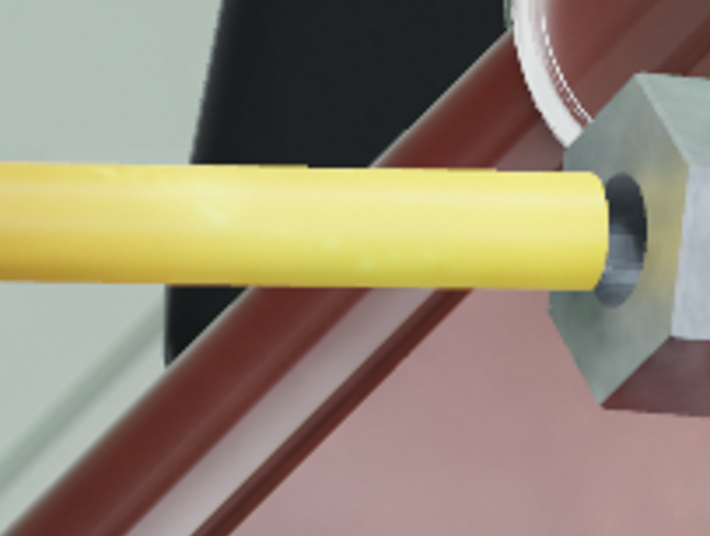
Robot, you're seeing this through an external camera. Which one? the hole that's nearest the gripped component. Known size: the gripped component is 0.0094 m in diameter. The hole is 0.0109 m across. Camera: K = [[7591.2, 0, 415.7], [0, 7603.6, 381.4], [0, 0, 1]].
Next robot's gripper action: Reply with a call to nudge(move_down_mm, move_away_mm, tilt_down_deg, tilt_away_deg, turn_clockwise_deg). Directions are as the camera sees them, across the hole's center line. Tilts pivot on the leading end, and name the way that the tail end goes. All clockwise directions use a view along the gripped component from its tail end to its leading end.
nudge(0.5, 0.2, -4, -6, 0)

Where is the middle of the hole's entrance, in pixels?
(616, 240)

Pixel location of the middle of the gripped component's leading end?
(588, 231)

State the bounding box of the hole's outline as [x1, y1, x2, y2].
[586, 173, 647, 307]

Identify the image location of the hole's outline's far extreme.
(587, 237)

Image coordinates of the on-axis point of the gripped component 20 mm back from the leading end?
(351, 227)

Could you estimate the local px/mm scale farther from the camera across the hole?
5.4

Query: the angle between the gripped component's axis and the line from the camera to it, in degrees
71

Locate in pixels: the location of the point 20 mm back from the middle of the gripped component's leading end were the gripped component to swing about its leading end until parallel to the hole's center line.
(362, 209)

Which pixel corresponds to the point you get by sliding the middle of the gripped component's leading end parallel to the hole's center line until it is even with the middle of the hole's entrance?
(618, 234)

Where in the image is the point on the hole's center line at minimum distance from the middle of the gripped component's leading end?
(587, 237)
